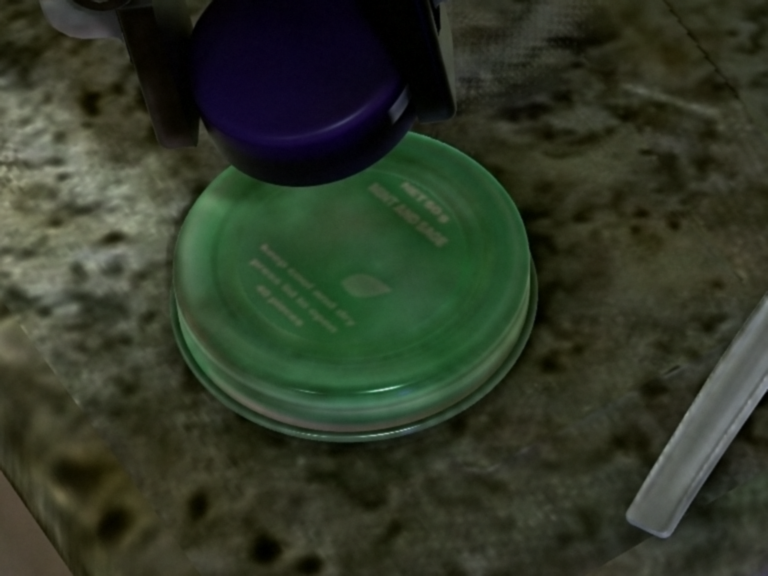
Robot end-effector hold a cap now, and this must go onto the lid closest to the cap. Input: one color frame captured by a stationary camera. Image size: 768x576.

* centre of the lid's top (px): (350, 253)
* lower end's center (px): (315, 92)
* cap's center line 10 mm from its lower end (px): (302, 59)
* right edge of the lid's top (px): (527, 238)
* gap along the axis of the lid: 56.3 mm
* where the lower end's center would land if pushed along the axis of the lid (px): (332, 295)
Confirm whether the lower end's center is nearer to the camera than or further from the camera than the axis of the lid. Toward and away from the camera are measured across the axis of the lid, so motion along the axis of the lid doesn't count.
nearer
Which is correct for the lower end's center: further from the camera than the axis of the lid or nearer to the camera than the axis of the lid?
nearer
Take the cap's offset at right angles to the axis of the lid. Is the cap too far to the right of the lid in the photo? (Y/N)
N
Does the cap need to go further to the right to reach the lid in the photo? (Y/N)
Y
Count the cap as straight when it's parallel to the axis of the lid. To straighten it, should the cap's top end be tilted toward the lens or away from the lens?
Away from the lens, 8 degrees.
